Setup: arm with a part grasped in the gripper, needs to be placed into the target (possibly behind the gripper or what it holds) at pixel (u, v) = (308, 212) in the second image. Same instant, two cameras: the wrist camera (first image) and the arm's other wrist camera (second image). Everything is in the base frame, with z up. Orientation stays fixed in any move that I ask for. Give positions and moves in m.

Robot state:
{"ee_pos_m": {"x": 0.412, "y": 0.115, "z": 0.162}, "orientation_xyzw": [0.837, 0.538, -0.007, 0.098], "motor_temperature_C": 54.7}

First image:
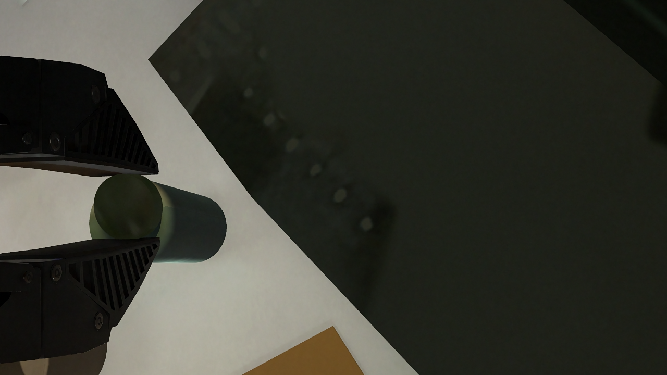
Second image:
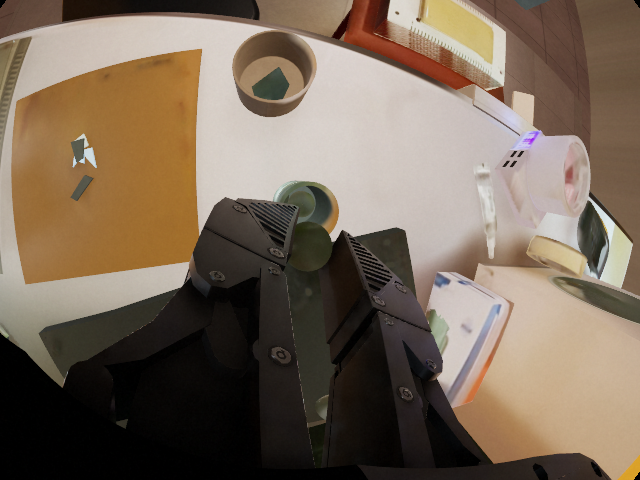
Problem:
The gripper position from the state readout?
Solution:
{"x": 0.412, "y": 0.115, "z": 0.162}
